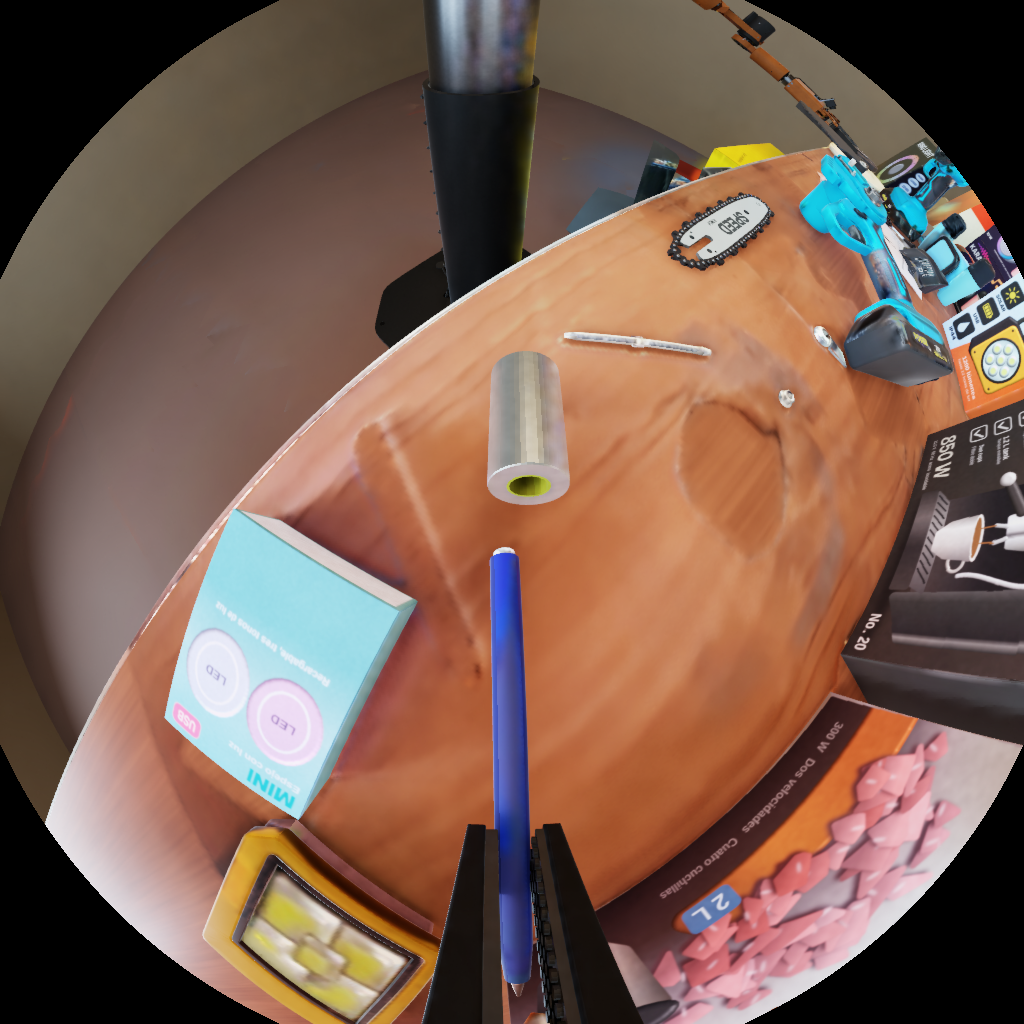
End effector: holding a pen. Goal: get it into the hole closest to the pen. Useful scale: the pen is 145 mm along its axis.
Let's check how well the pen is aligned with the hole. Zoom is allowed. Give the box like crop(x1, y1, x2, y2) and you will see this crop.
crop(360, 400, 620, 660)
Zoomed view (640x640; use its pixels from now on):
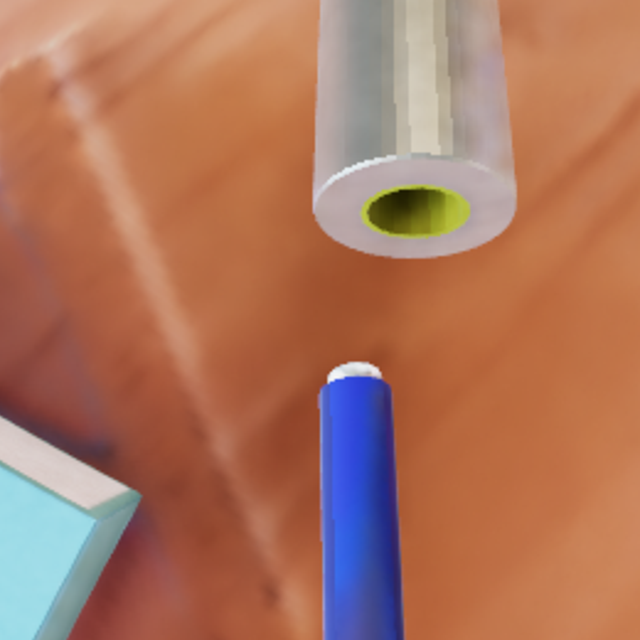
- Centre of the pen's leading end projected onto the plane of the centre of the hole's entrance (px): x=356, y=226
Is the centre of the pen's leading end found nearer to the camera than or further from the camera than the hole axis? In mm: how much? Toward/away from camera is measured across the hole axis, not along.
Further, 4 mm
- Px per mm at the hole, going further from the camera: 3.6
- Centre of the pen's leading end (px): x=355, y=374
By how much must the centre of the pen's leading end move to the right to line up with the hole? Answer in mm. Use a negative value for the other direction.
8
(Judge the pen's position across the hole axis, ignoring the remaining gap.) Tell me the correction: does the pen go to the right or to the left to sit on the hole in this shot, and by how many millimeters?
To the right, 8 millimeters
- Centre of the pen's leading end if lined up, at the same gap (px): x=419, y=364
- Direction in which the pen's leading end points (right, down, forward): [-0.03, -0.84, 0.55]
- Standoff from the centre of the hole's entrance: 22 mm
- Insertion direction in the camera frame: [0.00, -0.90, 0.43]
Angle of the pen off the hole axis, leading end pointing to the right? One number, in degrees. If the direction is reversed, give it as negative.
-2
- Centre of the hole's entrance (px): x=415, y=212
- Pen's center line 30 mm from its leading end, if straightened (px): x=354, y=605
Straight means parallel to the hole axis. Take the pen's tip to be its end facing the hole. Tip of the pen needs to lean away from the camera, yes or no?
No
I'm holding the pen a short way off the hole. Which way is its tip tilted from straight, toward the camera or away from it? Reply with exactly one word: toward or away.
away
